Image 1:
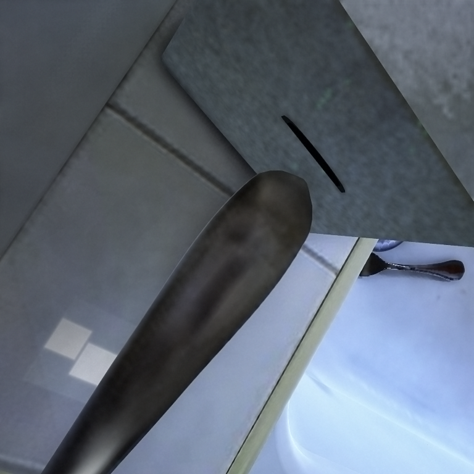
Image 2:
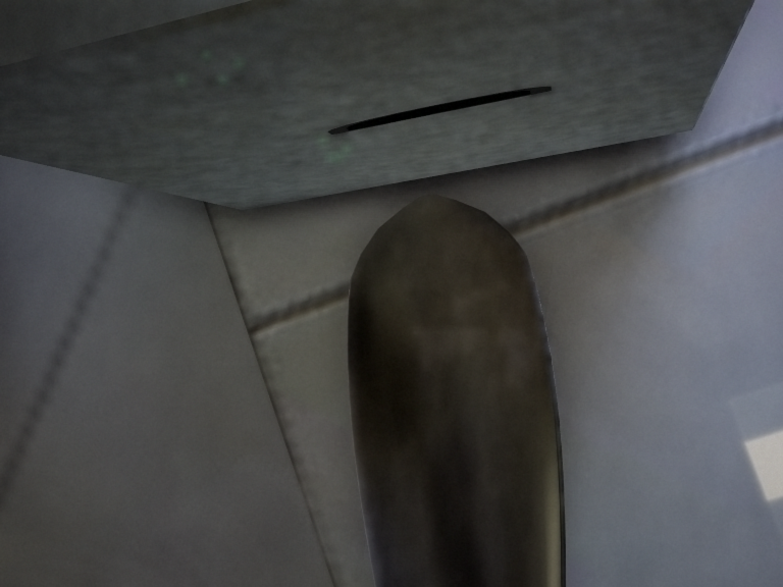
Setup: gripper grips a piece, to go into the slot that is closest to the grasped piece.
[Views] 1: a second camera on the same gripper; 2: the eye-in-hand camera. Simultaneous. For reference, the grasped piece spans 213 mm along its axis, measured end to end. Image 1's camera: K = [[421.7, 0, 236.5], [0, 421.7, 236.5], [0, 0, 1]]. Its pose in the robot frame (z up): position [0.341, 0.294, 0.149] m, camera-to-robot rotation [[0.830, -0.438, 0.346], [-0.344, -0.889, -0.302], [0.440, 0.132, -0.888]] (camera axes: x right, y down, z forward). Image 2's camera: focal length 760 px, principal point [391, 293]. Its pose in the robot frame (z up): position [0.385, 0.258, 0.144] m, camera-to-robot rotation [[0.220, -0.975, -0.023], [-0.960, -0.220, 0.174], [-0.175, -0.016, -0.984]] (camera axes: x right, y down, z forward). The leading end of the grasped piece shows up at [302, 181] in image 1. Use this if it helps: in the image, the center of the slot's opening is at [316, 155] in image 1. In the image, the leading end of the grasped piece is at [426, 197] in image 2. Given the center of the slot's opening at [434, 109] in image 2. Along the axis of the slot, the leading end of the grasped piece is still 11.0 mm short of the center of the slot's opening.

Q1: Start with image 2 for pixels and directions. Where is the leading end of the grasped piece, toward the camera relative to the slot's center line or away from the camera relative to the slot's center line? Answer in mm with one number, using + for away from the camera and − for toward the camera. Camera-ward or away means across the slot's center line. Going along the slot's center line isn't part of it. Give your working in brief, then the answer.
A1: Image 2: leading end at [426, 197], slot at [434, 109]
Image 1: leading end at [302, 181], slot at [316, 155]
Let g be the gap along the axis, d the offset away from image 2's camera, and s the offset to the right in image 2
s ≈ -2.0 mm
In image 2 it looks 8.7 mm out along the axis: 0.96 g + 0.26 d = 8.7
In image 1 it looks 1.8 mm across the axis (right is positive): -0.51 d + 0.86 s = 1.8
Solving: g = 10.9 mm, d = -6.9 mm
Final answer: -6.9
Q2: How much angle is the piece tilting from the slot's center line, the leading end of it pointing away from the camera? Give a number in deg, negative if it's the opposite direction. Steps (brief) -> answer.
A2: If it were straight, the piece would be seen about 81° from end-on
It's seen about 73° from end-on
Its tail end leans 81 - 73 = 8° toward the camera, so its leading end points away from the camera
Final answer: 8
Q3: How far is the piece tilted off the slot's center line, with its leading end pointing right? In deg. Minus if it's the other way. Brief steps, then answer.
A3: Leading end at [426, 197]
30 mm back along its center line: [459, 490]
If it were straight, that would be at [463, 483]
The difference has a component of 3.9 px left
At about 9.94 px/mm, that's 3.9 / 9.94 = 0.4 mm
Its tail end leans asin(0.4 / 30) = 1° that way, so its leading end points right
Final answer: 1
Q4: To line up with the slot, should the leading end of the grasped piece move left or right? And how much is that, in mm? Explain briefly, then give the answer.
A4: Leading end at [426, 197], slot at [434, 109]
Gap along the axis ≈ 11.0 mm
Pushed straight in, it lands at [413, 94]
Its miss has a component of 18.2 px left
Scale that way ≈ 9.12 px/mm
Offset = 18.2 / 9.12 = 2.0 mm
Final answer: right, 2.0 mm
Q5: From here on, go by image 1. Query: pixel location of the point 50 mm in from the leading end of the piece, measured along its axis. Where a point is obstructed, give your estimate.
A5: [164, 355]
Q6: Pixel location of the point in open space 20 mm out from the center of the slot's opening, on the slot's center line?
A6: [266, 209]
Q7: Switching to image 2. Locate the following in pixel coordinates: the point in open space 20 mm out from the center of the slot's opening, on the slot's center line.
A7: [456, 282]
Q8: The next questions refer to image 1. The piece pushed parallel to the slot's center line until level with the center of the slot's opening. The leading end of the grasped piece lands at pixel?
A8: [331, 149]
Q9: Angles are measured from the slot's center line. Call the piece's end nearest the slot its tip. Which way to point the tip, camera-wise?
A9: Toward the camera.
